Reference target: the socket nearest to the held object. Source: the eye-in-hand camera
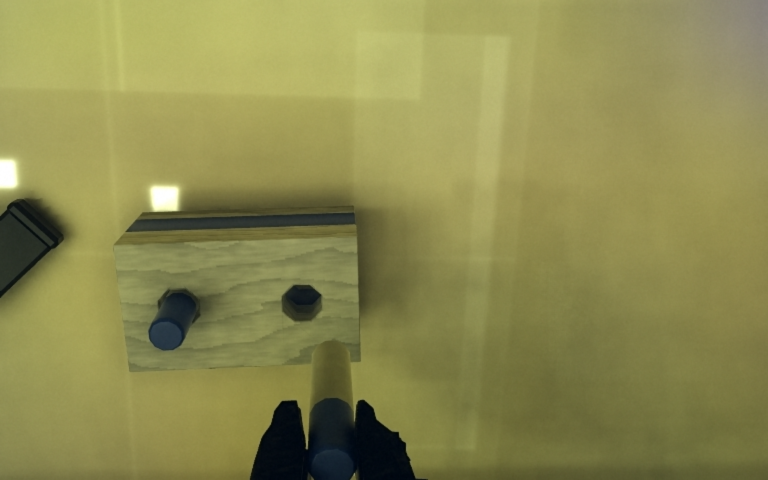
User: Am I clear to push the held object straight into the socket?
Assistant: No. Move the held object 7.7 mm left and 1.6 mm toward the camera. Then guide it straight in.
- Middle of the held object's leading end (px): (331, 357)
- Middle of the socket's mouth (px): (302, 303)
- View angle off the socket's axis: 23°
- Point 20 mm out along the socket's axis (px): (299, 335)
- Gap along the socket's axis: 27.8 mm
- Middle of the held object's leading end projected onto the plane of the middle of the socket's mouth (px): (331, 310)
